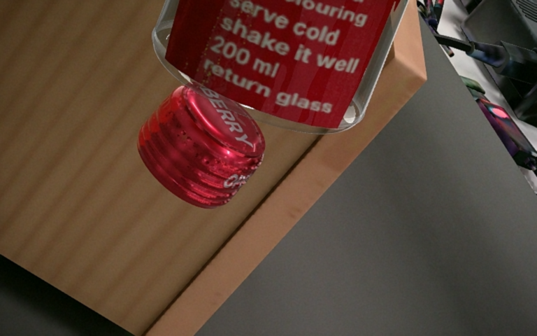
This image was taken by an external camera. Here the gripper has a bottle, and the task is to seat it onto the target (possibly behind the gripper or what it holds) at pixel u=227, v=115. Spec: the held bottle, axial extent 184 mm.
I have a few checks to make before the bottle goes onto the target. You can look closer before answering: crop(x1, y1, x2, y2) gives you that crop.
crop(130, 0, 420, 290)
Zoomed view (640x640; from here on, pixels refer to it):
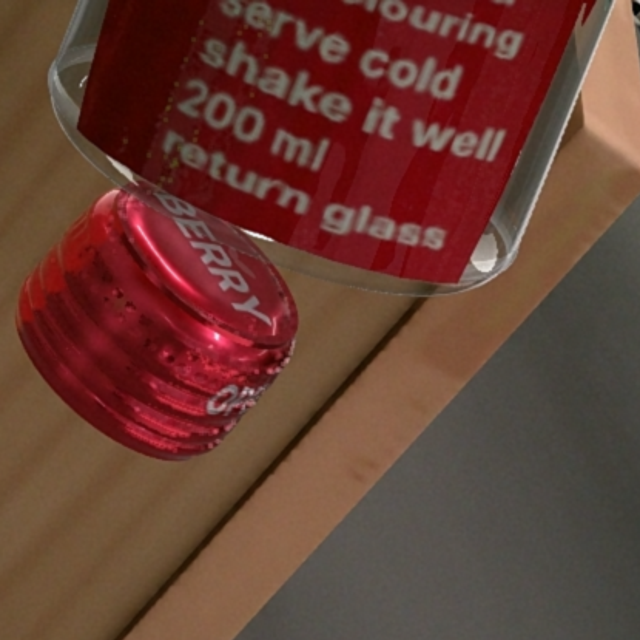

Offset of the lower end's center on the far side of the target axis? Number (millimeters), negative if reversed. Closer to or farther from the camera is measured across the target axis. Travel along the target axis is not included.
-3.7

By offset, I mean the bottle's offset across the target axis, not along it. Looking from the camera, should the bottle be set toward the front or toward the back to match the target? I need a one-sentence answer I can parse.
It should be set toward the back.

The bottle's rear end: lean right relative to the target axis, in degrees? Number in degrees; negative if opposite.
-18.3

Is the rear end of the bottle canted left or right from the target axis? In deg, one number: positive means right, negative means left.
-18.3

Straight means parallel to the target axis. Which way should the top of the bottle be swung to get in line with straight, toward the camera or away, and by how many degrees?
Toward the camera, 4.5°

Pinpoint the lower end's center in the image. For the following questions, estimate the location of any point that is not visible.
(270, 195)

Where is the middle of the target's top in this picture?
(213, 256)

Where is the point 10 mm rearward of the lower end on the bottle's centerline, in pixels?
(303, 111)

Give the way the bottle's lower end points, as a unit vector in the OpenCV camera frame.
[-0.36, 0.87, 0.33]

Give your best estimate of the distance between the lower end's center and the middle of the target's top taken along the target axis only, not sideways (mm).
11.2

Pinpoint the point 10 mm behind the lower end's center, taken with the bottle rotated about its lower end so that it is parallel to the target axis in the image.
(327, 129)

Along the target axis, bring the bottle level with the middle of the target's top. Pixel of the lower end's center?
(207, 268)
